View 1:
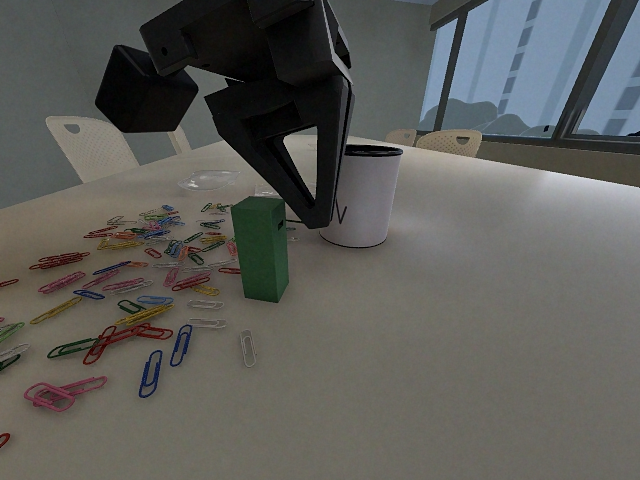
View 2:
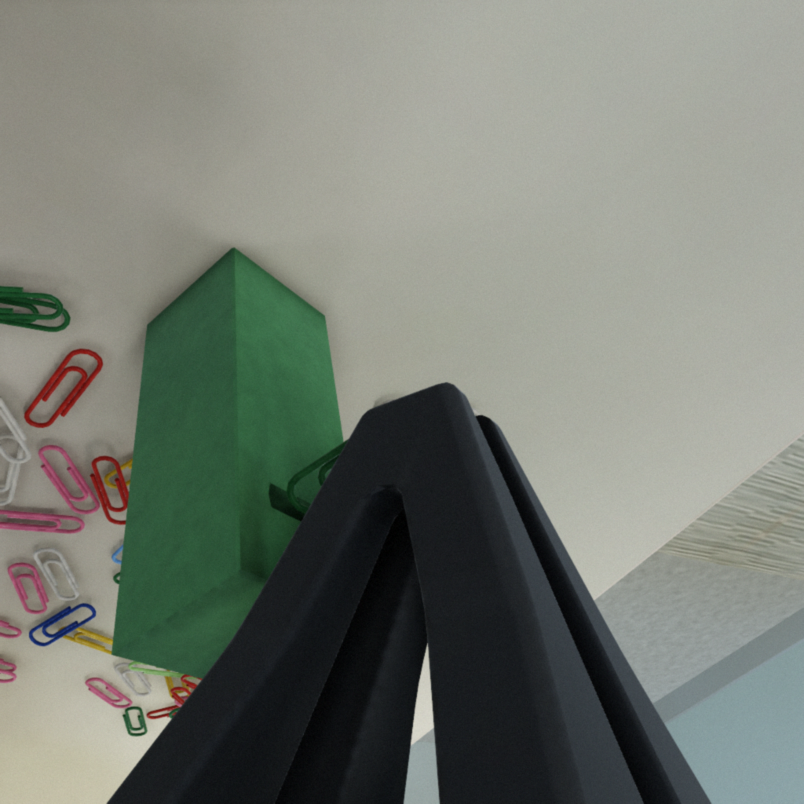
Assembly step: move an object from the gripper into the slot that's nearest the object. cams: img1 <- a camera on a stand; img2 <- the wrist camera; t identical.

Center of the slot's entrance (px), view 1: (280, 225)
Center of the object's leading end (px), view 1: (285, 220)
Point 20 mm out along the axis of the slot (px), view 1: (308, 228)
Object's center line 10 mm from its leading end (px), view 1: (299, 222)
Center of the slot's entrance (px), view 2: (295, 507)
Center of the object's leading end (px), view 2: (292, 505)
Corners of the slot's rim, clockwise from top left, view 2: (267, 481), (319, 508), (322, 531), (269, 506)
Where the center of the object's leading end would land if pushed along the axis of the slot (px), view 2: (280, 513)
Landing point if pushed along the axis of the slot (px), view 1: (282, 219)

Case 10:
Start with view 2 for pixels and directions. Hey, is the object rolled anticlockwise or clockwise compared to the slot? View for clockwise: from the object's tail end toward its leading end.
Clockwise

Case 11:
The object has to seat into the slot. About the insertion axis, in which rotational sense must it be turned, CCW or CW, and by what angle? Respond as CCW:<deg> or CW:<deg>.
CCW:27

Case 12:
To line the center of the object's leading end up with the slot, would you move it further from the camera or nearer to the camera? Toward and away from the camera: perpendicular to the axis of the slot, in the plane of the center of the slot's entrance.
Further

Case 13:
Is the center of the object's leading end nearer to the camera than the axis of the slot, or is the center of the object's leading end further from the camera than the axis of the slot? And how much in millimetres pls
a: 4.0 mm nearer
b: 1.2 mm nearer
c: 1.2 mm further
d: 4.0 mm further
a

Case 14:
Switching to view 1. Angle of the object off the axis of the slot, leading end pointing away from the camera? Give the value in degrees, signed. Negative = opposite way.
+2

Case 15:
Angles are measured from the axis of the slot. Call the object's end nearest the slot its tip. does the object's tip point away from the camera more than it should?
yes
